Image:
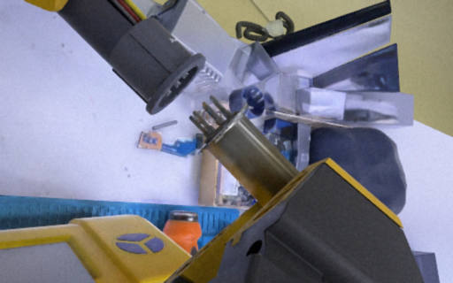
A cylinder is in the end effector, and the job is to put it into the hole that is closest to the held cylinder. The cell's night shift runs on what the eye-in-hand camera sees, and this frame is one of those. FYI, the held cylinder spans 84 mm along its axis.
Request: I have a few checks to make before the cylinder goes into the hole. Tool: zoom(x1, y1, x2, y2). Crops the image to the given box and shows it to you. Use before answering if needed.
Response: zoom(150, 50, 310, 210)
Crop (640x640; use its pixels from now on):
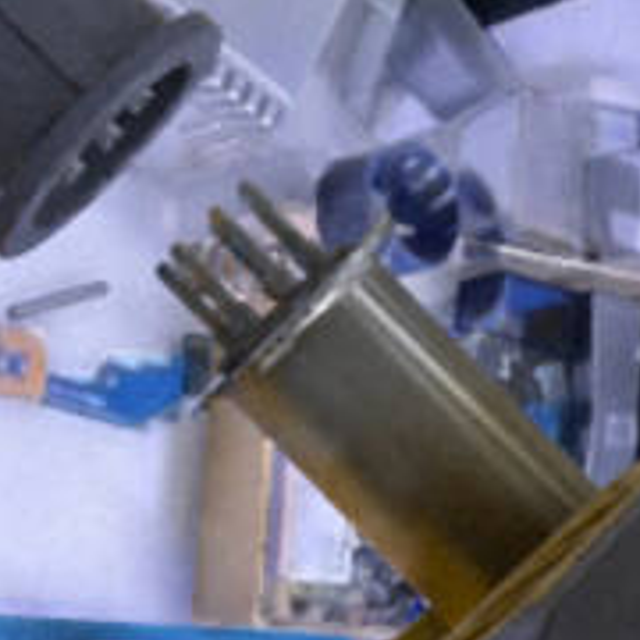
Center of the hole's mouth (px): (113, 146)
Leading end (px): (201, 223)
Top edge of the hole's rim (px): (192, 65)
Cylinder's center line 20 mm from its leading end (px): (338, 364)
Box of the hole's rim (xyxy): [33, 63, 193, 228]
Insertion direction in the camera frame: [-0.72, -0.70, -0.01]
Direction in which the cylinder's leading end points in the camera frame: [-0.70, -0.72, -0.04]
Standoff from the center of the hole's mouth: 9.8 mm
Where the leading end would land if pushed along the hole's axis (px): (132, 155)

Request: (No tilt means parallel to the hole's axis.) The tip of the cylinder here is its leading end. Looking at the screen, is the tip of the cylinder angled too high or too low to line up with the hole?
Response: Too high

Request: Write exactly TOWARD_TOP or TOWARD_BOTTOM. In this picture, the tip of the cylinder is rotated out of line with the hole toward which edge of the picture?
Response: TOWARD_TOP

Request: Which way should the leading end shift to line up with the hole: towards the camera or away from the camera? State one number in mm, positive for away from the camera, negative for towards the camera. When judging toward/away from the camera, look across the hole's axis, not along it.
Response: -12.2
